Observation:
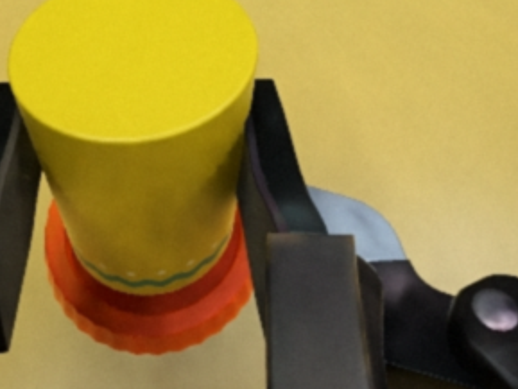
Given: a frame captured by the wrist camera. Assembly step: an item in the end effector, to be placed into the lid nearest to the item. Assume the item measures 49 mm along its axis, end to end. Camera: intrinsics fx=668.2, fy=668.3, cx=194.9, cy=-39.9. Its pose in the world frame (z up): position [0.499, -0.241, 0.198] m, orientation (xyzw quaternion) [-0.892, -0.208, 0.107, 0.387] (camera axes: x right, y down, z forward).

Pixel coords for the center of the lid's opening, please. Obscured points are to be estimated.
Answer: (153, 219)
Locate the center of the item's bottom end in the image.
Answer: (152, 215)
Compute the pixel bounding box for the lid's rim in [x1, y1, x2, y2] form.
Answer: [66, 141, 242, 313]
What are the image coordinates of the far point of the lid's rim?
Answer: (142, 142)
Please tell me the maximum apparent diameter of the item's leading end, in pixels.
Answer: 166
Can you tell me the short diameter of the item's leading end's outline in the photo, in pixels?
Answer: 145
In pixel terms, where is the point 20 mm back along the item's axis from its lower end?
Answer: (145, 153)
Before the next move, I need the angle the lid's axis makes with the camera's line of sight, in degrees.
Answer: 27
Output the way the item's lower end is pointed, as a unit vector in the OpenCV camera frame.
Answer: [0.03, 0.82, 0.58]
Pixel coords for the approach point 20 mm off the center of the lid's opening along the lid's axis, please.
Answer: (146, 172)
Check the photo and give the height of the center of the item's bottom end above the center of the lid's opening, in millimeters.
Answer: 6.9
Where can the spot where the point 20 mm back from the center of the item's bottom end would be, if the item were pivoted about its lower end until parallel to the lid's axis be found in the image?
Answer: (144, 165)
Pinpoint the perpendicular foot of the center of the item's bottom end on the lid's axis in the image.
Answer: (151, 203)
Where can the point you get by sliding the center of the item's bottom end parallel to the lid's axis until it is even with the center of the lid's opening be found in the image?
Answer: (154, 230)
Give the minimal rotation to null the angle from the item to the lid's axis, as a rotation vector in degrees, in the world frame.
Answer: [7, 3, 0]
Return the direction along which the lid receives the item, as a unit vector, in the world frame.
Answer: [0.00, 0.00, -1.00]
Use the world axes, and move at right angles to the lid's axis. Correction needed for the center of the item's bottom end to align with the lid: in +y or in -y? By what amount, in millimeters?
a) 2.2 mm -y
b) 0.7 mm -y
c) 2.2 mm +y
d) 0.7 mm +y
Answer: c
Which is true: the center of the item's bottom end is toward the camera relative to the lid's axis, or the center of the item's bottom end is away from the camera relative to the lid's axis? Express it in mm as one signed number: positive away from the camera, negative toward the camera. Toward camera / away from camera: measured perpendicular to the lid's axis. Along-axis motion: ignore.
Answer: -2.6
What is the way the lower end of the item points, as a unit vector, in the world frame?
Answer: [0.06, -0.12, -0.99]
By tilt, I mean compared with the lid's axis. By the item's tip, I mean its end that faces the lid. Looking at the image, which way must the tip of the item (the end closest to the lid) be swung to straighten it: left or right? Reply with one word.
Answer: right
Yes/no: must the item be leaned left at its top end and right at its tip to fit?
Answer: yes
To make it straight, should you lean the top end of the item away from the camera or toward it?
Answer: toward
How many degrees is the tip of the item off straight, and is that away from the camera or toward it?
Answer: 7°, toward the camera
